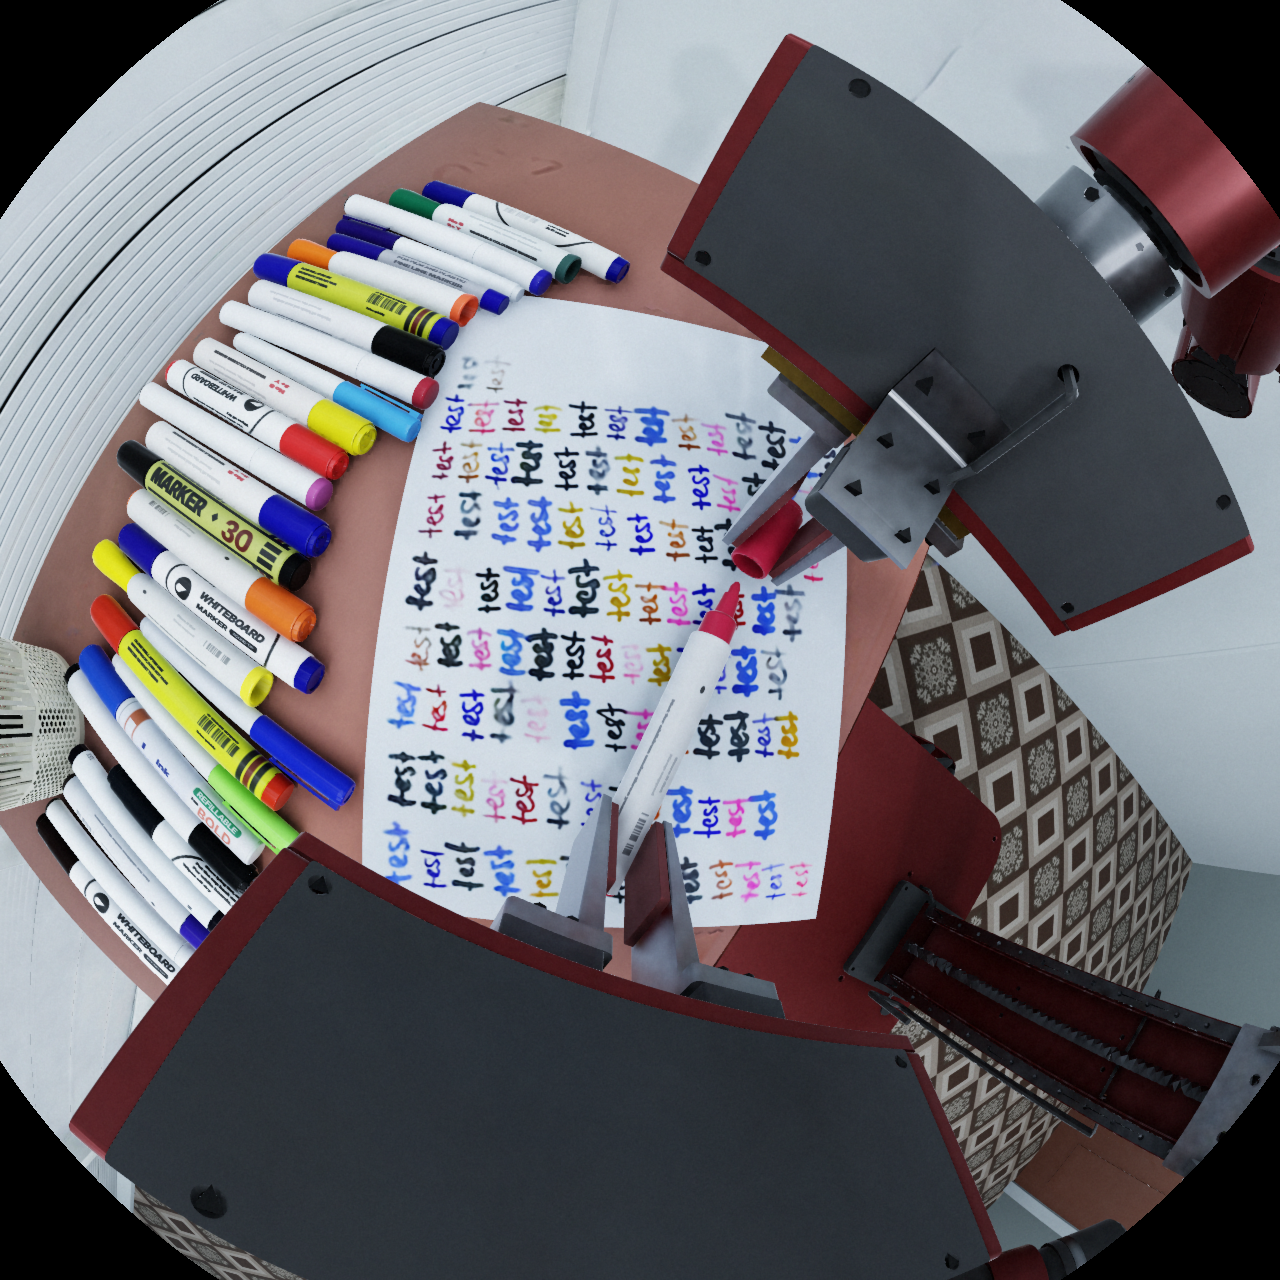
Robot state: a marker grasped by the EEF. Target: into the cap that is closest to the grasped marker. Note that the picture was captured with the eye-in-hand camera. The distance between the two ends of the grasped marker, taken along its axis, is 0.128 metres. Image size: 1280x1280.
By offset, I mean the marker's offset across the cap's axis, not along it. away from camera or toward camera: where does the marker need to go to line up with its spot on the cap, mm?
toward camera, 4.9 mm
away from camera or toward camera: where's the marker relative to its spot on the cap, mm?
away from camera, 4.9 mm
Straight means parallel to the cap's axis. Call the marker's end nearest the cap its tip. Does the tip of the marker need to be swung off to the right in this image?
Yes.
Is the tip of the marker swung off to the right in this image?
No.
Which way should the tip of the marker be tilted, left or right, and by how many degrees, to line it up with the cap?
Right, 10 degrees
